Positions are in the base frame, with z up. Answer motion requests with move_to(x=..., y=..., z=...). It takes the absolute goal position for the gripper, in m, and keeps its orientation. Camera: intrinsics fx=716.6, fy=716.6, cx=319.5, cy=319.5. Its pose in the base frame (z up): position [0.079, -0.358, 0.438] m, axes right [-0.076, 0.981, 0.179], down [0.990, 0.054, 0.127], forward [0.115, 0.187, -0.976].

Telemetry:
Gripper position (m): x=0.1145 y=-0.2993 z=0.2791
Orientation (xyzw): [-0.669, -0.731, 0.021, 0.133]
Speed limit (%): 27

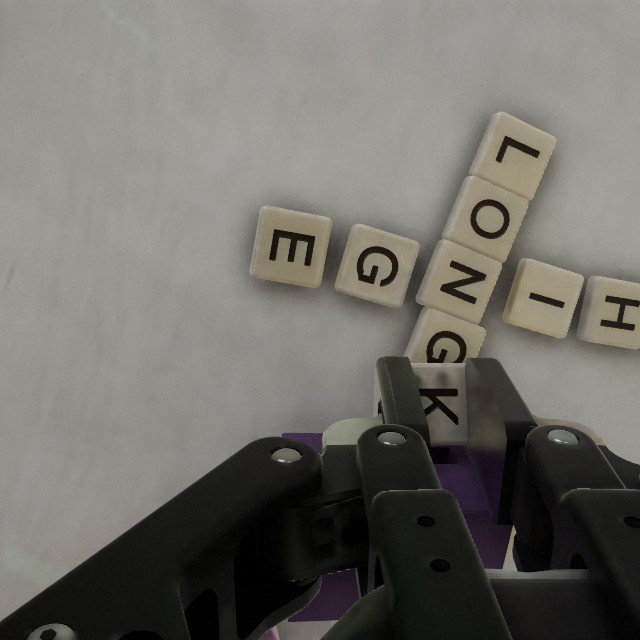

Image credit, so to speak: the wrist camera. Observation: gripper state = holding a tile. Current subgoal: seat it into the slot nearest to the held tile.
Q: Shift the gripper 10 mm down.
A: move_to(x=0.1145, y=-0.2993, z=0.2691)

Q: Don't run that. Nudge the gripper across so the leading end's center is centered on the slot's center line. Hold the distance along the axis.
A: move_to(x=0.1142, y=-0.3038, z=0.2780)
